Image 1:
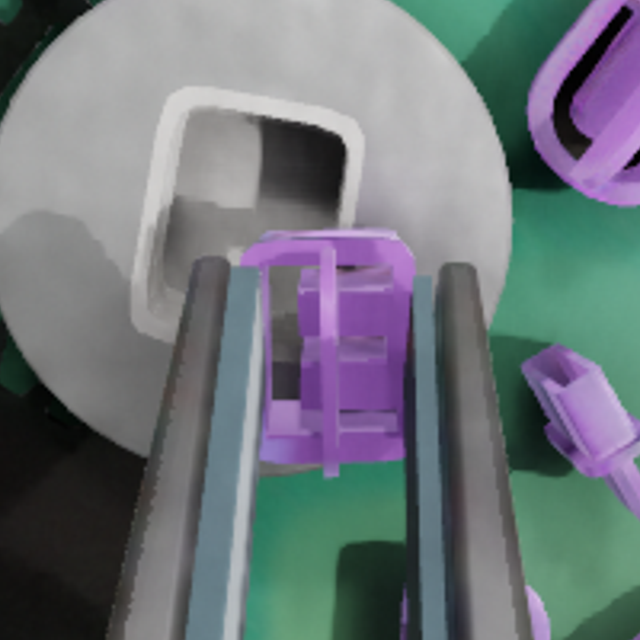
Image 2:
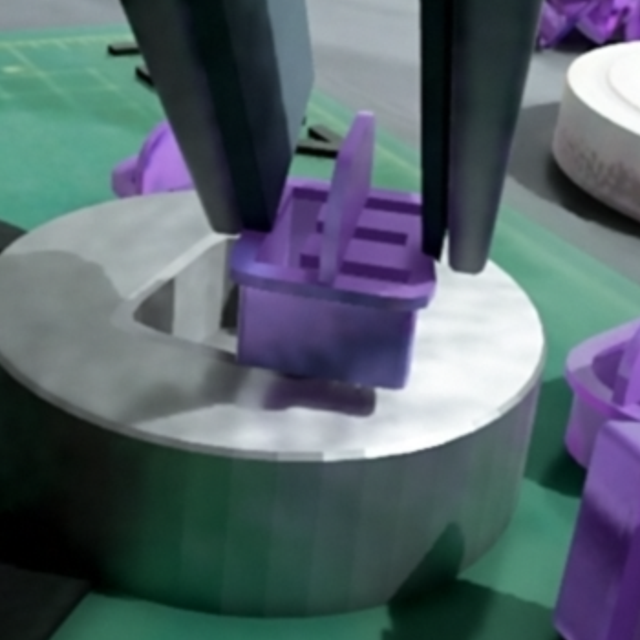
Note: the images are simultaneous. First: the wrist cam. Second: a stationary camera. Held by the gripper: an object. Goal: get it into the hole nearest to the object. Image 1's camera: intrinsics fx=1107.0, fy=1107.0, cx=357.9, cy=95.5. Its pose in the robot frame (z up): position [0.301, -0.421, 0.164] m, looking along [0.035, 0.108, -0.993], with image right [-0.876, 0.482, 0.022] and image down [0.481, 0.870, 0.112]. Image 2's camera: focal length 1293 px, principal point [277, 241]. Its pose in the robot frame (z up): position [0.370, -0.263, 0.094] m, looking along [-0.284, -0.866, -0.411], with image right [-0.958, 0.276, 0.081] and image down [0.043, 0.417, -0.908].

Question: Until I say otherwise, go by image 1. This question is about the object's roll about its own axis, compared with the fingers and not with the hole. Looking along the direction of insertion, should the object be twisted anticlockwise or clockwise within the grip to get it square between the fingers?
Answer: clockwise
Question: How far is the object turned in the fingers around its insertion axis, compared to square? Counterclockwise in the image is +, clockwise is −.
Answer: 3°
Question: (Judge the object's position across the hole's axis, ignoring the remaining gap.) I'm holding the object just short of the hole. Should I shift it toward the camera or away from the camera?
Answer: I should shift it toward the camera.
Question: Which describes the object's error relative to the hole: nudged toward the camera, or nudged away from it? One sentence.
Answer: It's nudged away from the camera.
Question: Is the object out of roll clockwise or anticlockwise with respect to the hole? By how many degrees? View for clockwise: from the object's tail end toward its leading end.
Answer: 11 degrees anticlockwise
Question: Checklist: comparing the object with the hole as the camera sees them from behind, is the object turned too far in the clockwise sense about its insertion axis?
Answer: No
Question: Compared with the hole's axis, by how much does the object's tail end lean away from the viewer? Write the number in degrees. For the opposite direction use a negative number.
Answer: 1
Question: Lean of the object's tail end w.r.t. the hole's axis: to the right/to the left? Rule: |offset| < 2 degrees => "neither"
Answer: neither
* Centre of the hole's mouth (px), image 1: [248, 227]
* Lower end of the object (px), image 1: [332, 320]
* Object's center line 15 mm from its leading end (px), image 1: [330, 363]
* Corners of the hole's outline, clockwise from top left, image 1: [176, 99], [358, 132], [317, 350], [139, 320]
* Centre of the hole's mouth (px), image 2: [263, 295]
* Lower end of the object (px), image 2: [337, 325]
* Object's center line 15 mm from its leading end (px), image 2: [349, 202]
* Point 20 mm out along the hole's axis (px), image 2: [277, 142]
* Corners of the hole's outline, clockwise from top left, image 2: [118, 320], [227, 232], [393, 274], [307, 374]
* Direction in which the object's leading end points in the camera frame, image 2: [-0.07, 0.90, 0.42]
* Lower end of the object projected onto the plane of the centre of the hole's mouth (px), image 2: [333, 354]
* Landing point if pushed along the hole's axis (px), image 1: [332, 311]
